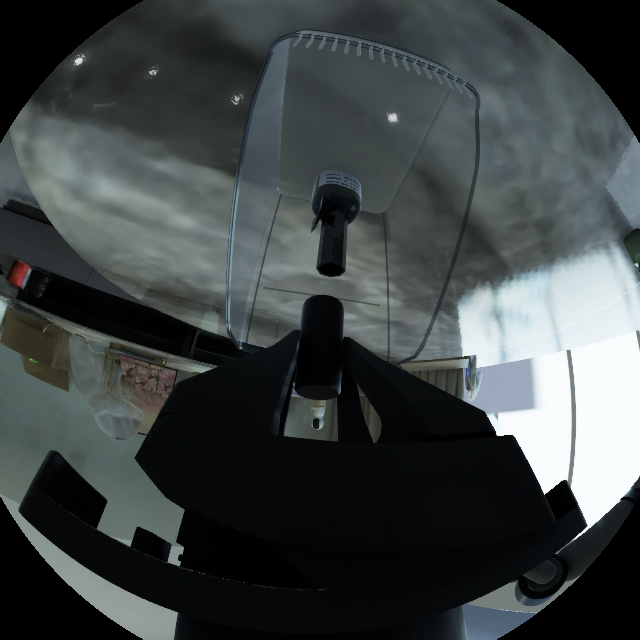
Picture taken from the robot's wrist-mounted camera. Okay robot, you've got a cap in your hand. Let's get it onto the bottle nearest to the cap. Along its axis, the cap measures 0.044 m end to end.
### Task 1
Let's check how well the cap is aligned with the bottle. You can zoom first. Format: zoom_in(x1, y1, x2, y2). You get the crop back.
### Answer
zoom_in(240, 230, 440, 430)
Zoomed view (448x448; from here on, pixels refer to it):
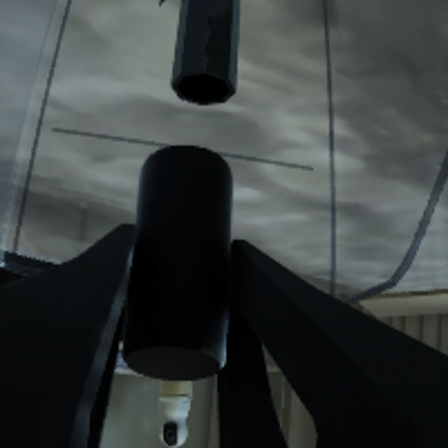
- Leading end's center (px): (186, 176)
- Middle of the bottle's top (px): (203, 89)
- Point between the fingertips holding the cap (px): (178, 258)
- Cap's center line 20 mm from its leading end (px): (180, 252)
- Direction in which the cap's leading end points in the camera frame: [0.06, -0.79, 0.61]
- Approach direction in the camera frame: [0.09, -0.93, 0.36]
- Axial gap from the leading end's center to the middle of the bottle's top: 24.6 mm
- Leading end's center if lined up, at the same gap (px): (195, 181)
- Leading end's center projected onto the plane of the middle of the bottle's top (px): (194, 82)
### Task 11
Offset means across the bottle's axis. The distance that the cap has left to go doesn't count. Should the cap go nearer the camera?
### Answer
No
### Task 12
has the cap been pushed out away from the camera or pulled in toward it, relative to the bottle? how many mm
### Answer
pulled in toward the camera, 2.5 mm
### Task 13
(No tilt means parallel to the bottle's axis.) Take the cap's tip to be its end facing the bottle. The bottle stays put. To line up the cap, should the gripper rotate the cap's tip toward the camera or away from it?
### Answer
Rotate the tip 17° toward the camera.
